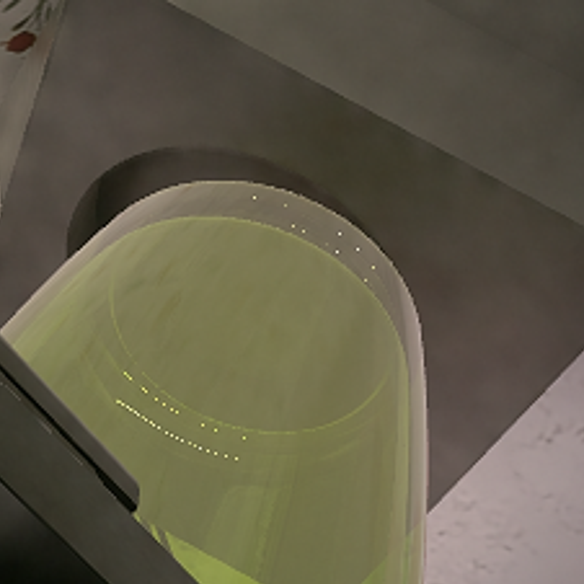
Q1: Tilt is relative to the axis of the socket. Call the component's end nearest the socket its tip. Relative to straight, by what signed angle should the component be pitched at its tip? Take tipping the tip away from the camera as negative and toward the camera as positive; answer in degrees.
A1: +3°
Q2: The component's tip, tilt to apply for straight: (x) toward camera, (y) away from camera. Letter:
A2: x
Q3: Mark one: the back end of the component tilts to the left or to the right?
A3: right
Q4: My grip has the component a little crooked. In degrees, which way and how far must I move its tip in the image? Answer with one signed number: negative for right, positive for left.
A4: -3°
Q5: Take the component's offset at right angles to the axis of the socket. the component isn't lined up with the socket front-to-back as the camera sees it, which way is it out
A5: forward, toward the camera
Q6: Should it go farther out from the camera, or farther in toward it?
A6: Farther out from the camera, 9.5 mm.
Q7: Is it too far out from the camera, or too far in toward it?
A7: Too far in toward the camera, 9.5 mm.
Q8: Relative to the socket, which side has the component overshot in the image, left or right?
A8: Right
